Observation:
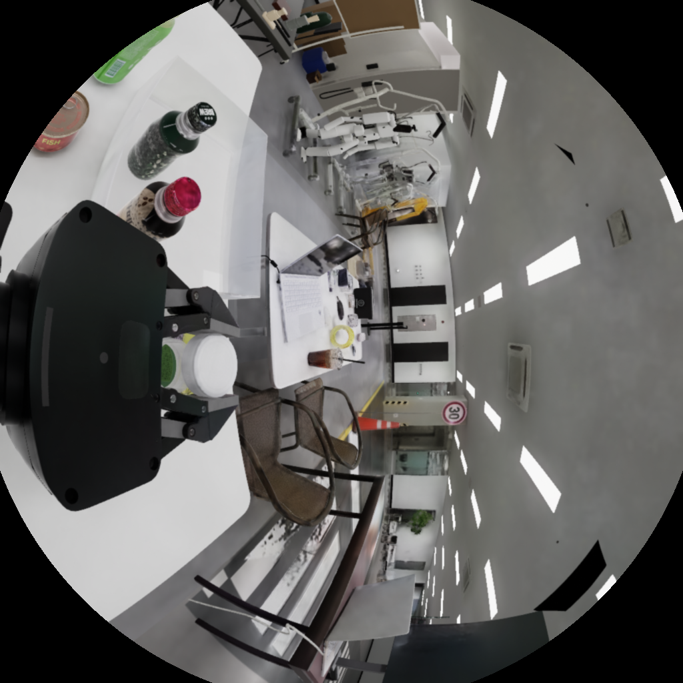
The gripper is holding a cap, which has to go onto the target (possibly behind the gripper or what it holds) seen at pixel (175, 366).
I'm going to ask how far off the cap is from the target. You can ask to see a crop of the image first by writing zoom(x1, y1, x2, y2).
zoom(140, 300, 250, 410)
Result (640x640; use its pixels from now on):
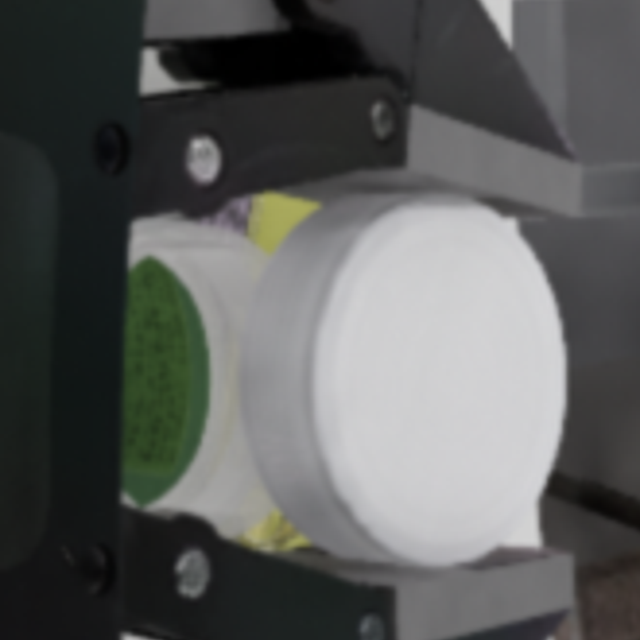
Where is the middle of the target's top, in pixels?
(203, 384)
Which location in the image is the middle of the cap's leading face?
(377, 377)
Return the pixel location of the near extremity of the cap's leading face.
(236, 370)
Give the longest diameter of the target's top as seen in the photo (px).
322
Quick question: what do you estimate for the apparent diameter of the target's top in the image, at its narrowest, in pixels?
245
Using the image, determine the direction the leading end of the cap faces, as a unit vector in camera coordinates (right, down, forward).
[-0.96, 0.03, 0.28]
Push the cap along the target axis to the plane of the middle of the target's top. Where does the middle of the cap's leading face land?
(277, 373)
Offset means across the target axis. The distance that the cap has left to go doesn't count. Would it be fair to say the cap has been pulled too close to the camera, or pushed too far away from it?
pushed
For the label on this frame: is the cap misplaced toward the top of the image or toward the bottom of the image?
Top
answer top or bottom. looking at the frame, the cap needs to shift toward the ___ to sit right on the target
bottom
